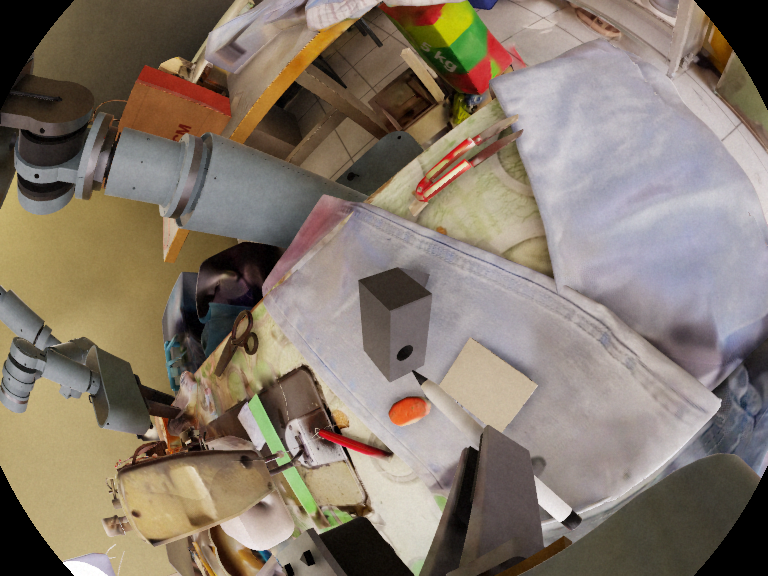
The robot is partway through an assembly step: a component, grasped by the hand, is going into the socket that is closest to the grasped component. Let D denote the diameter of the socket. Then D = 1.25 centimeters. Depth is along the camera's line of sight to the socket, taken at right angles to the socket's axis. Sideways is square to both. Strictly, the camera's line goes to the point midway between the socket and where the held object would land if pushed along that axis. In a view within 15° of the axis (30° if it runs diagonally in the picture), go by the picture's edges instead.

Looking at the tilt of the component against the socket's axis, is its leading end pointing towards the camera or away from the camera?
Towards
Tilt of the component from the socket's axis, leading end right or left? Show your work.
Leading end at (411, 369)
50 mm back along its center line: (470, 428)
If it were straight, that would be at (467, 428)
The difference has a component of 3.1 px right
At about 1.88 px/mm, that's 3.1 / 1.88 = 1.6 mm
Its tail end leans asin(1.6 / 50) = 2° that way, so its leading end points left
=> Left
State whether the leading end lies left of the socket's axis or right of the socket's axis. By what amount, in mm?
3.9 mm left
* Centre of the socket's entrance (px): (404, 353)
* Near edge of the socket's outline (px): (401, 348)
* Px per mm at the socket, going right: 1.6
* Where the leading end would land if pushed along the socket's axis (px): (400, 357)
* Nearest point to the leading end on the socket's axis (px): (416, 365)
